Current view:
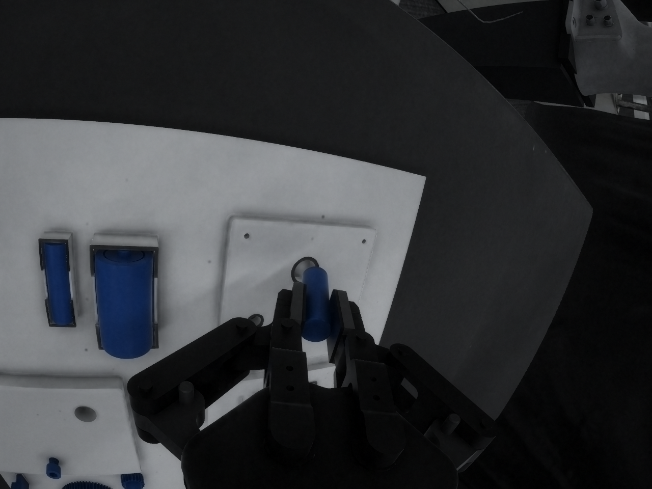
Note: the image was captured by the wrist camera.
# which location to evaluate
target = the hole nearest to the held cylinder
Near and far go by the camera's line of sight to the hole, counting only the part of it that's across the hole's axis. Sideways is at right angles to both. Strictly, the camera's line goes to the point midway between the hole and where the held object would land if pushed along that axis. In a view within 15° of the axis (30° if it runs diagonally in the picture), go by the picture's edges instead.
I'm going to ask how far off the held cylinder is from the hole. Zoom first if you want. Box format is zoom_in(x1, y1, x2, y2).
zoom_in(240, 210, 430, 400)
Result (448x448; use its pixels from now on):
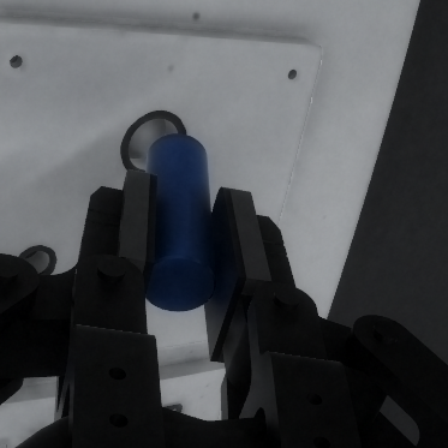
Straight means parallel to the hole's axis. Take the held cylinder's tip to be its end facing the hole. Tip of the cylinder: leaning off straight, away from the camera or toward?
Away
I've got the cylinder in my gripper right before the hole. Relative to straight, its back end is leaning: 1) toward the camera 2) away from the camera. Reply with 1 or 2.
1
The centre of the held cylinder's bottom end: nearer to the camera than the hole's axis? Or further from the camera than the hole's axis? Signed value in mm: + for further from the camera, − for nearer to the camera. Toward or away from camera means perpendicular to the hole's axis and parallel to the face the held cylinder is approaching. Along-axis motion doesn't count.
-9
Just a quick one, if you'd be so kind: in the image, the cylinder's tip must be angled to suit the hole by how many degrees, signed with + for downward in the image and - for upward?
+24°
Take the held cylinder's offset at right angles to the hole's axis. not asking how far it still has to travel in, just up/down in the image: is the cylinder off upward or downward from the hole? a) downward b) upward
b
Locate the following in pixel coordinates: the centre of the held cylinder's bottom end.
(176, 158)
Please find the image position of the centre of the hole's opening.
(154, 145)
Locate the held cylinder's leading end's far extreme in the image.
(195, 178)
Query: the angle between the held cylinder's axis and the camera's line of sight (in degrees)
32 degrees
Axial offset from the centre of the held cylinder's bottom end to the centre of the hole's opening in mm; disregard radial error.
23 mm
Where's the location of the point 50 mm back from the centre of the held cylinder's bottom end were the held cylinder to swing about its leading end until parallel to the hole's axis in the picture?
(286, 253)
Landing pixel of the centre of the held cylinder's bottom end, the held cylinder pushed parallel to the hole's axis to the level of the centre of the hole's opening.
(138, 125)
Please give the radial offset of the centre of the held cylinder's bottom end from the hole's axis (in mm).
9 mm
